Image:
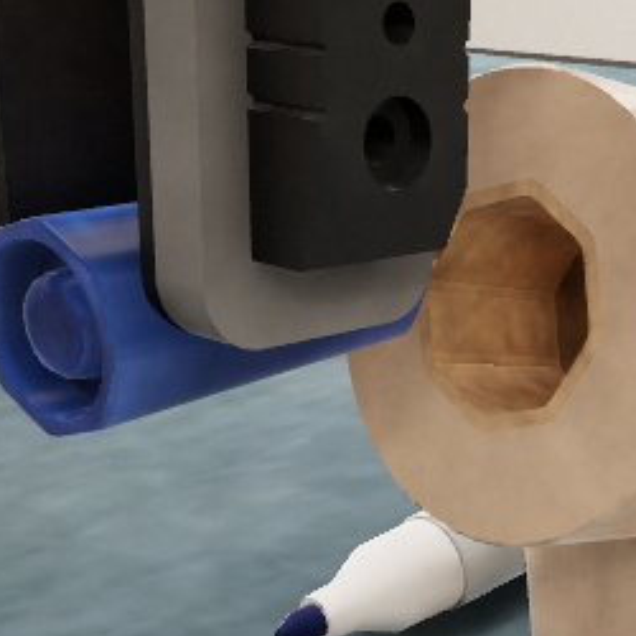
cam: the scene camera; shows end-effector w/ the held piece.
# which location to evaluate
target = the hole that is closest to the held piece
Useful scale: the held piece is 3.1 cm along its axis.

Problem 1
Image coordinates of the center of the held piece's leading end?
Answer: [364, 257]
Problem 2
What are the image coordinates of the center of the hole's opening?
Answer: [505, 306]
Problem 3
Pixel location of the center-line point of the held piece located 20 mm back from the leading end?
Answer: [172, 301]
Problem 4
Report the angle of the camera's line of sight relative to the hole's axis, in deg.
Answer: 43
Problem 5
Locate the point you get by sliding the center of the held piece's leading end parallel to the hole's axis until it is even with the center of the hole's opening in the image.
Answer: [485, 272]
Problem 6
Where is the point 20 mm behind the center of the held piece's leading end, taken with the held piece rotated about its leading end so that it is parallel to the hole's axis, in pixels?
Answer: [163, 234]
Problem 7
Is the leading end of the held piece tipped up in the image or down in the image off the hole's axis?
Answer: up
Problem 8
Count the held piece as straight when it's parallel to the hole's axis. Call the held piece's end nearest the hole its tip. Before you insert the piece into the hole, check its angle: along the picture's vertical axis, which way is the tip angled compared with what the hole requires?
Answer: Up
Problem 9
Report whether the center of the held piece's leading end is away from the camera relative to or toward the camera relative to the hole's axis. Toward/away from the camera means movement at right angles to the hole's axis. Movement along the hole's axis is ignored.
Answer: away
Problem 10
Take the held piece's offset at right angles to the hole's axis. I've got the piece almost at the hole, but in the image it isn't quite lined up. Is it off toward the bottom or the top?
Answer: top
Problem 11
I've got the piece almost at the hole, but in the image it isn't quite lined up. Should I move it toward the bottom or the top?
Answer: bottom
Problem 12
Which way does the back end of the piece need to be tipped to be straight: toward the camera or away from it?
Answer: The back end needs to be tipped away from the camera.
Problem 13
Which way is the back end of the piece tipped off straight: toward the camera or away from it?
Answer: The back end is tipped toward the camera.
